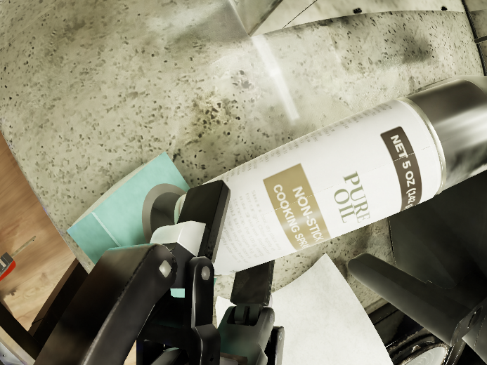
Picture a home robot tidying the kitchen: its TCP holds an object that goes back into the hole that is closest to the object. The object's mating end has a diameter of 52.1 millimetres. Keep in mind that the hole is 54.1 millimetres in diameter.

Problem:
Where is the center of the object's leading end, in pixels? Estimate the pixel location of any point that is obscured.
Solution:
(202, 235)
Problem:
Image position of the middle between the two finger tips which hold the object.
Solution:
(239, 216)
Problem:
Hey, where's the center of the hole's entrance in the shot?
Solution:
(182, 232)
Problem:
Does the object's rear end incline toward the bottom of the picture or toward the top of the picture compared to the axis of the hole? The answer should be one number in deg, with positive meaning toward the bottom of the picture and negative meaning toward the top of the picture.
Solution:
-1
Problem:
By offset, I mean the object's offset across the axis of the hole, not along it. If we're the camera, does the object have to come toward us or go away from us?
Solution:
away from us
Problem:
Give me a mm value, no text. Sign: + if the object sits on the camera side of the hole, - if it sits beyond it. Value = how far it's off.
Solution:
3.0
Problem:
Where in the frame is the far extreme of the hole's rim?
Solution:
(203, 225)
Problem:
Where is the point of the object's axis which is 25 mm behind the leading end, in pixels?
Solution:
(240, 219)
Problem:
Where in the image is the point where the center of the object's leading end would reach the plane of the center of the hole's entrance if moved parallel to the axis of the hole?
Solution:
(183, 242)
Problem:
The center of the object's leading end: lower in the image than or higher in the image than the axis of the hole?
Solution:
lower
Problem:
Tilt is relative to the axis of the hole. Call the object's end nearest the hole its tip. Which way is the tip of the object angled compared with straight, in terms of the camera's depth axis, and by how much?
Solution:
Toward the camera, 4°
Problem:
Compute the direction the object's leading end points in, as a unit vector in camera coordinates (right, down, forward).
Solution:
[-0.83, 0.34, 0.44]
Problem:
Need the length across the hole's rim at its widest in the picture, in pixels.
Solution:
88 px
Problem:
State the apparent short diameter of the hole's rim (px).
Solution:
51 px
